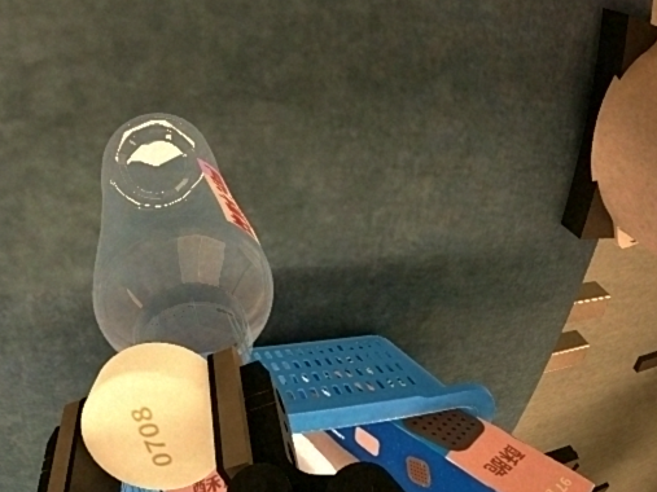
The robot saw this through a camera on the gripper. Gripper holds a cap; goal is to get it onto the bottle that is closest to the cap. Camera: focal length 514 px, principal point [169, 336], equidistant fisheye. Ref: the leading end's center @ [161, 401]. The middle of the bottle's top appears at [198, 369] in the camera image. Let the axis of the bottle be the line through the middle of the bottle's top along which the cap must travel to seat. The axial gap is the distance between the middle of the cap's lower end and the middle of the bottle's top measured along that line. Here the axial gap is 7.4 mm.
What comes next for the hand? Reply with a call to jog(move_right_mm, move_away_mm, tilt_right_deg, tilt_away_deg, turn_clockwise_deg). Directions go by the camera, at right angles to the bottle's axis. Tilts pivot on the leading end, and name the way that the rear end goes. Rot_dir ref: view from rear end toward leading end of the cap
jog(11.1, -2.6, 10, 14, 0)
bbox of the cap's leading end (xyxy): [96, 340, 228, 453]
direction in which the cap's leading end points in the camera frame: [0.12, -0.43, 0.89]
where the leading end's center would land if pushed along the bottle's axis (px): [159, 381]
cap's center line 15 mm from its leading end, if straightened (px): [165, 444]
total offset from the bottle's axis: 11.4 mm
